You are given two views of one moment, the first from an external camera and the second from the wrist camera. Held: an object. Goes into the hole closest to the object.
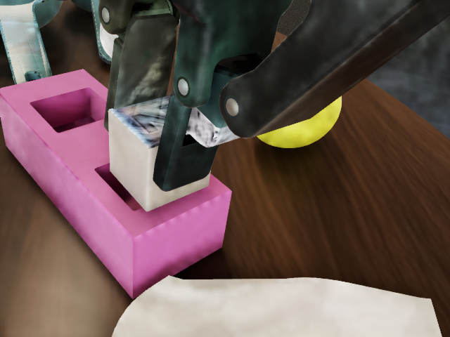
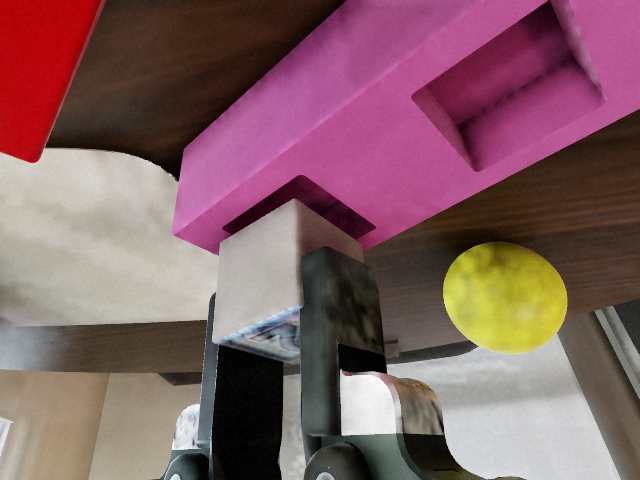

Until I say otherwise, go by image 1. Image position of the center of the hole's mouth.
[146, 175]

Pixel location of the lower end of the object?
[159, 179]

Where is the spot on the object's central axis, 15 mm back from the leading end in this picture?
[161, 147]

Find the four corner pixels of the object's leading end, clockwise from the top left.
[108, 171], [170, 150], [210, 186], [146, 213]

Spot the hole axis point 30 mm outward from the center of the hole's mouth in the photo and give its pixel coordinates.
[148, 109]

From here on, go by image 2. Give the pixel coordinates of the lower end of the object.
[292, 242]

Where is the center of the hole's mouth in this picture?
[300, 228]

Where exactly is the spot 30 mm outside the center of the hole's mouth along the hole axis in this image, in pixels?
[307, 334]

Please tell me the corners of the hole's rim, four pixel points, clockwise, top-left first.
[220, 228], [300, 172], [377, 227], [301, 269]

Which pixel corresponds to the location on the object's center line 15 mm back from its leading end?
[295, 290]

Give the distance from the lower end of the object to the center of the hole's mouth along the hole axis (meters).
0.001

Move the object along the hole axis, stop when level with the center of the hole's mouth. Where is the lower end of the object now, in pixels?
[292, 239]

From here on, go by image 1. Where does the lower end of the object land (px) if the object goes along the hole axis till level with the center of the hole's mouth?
[159, 180]

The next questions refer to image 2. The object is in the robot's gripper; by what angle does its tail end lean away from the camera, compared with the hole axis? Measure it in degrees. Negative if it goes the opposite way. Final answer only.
1

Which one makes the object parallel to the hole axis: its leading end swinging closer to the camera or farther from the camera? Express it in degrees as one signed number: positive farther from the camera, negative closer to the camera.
1

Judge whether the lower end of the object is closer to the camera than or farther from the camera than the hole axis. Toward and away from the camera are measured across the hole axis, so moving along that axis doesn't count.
farther

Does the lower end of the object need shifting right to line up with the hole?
yes

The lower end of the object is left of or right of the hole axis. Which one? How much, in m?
0.003 m left

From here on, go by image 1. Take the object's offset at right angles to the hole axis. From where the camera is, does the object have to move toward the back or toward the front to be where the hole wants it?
back

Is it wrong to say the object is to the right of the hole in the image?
No

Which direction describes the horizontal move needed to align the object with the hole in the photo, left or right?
Left
